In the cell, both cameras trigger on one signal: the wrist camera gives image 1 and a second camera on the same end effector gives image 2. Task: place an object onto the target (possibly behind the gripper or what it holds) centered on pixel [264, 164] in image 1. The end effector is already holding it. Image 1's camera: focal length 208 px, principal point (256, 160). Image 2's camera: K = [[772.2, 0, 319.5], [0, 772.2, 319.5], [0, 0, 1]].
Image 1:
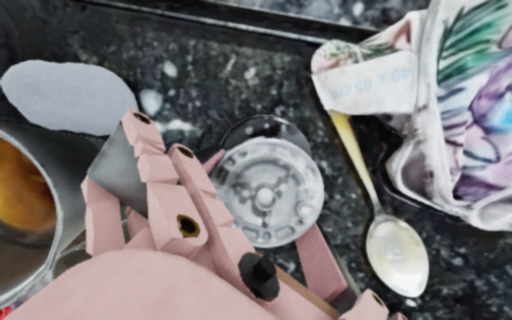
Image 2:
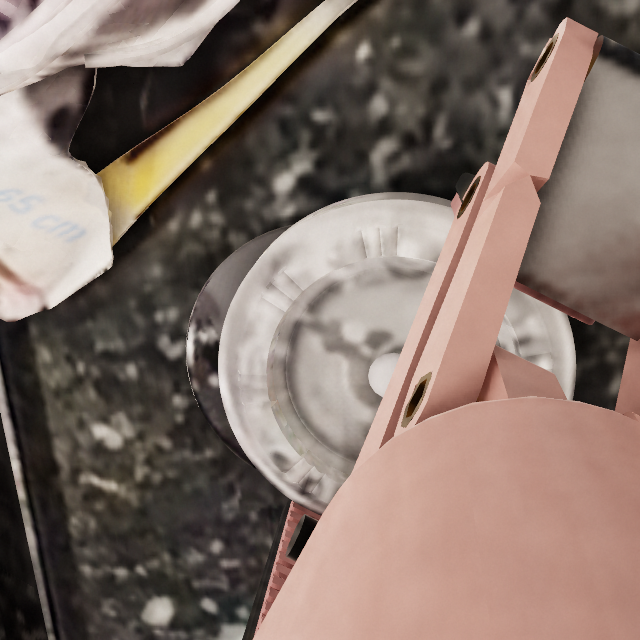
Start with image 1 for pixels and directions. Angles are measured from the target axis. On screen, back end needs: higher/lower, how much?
Higher, 3.1°
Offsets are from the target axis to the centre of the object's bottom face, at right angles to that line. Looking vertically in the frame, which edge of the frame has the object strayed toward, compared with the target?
The bottom edge
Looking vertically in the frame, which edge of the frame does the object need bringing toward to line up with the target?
The top edge
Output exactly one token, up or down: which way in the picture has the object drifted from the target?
down
